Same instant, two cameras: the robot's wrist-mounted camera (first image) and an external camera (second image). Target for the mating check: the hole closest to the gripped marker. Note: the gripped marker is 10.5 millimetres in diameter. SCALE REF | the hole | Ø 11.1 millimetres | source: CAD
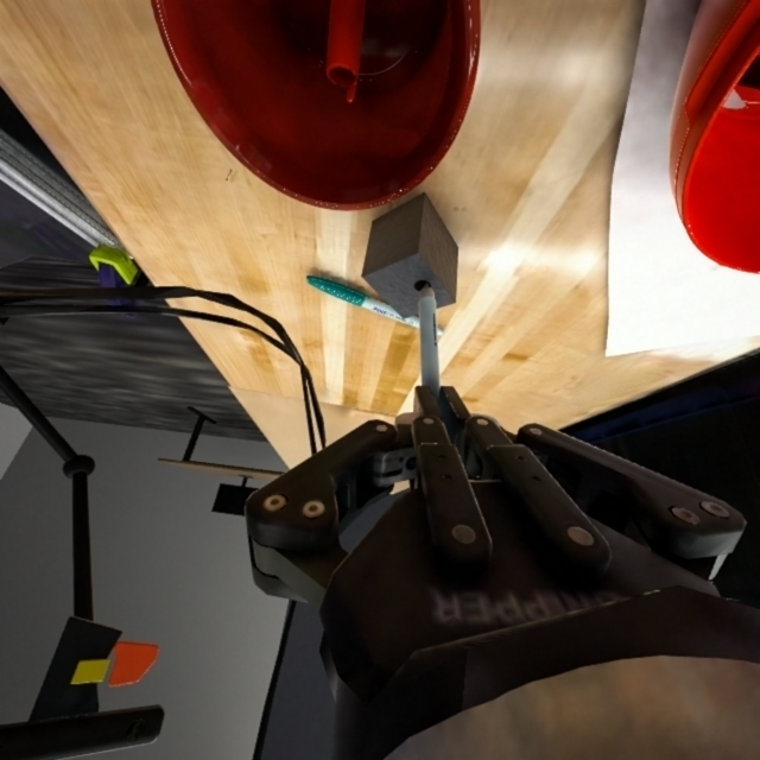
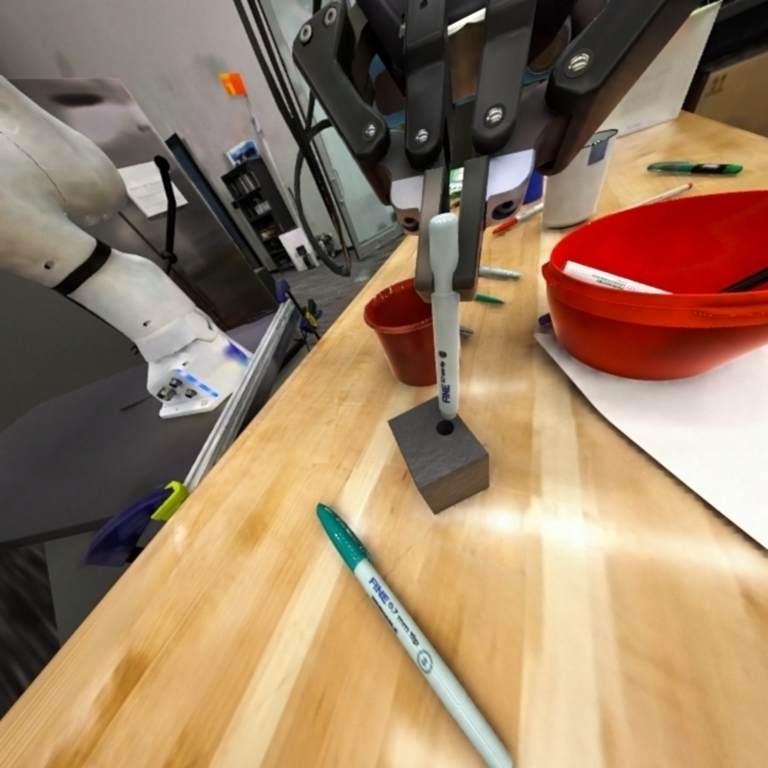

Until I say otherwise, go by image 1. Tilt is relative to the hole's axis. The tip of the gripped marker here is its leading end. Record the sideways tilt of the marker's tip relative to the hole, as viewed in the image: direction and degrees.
Left, 6°
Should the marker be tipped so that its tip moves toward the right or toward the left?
Its tip should move toward the right.
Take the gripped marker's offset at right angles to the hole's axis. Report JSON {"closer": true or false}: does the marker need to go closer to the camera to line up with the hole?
{"closer": false}
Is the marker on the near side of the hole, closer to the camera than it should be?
Yes
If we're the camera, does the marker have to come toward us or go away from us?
away from us
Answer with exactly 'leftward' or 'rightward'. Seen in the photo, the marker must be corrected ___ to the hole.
leftward
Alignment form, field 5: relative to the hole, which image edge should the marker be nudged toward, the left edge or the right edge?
Left edge
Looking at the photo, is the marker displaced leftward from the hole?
No
